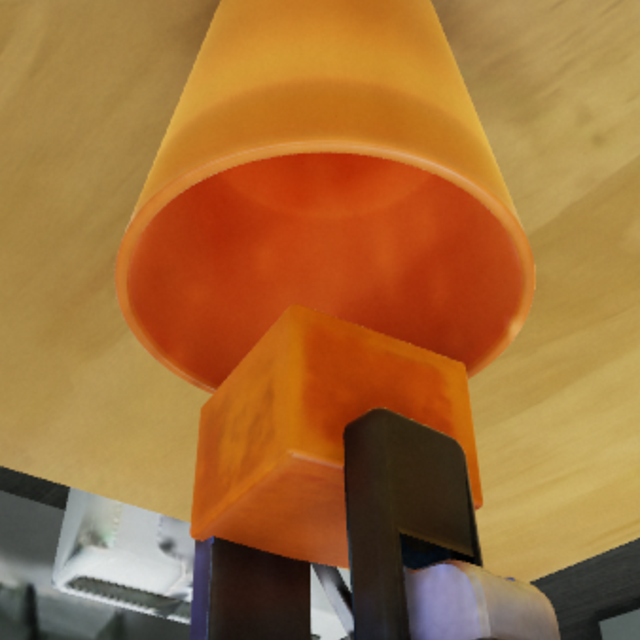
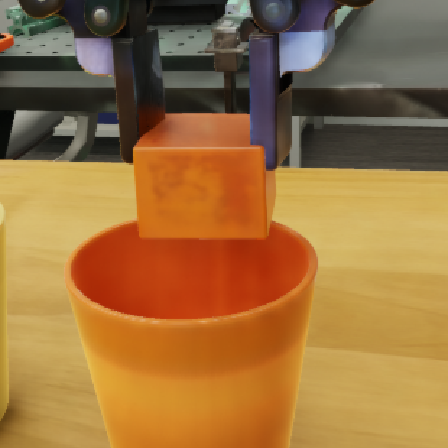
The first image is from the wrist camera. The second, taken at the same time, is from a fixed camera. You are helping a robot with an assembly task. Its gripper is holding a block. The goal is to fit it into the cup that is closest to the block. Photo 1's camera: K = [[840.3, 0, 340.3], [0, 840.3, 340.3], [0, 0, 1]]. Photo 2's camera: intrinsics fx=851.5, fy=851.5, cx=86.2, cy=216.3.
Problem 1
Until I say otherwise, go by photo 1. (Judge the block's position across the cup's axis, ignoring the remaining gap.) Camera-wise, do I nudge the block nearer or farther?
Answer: nearer

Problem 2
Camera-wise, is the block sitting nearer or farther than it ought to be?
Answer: farther

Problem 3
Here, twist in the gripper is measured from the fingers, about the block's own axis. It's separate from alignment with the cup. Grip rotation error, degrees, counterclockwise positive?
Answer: +10°
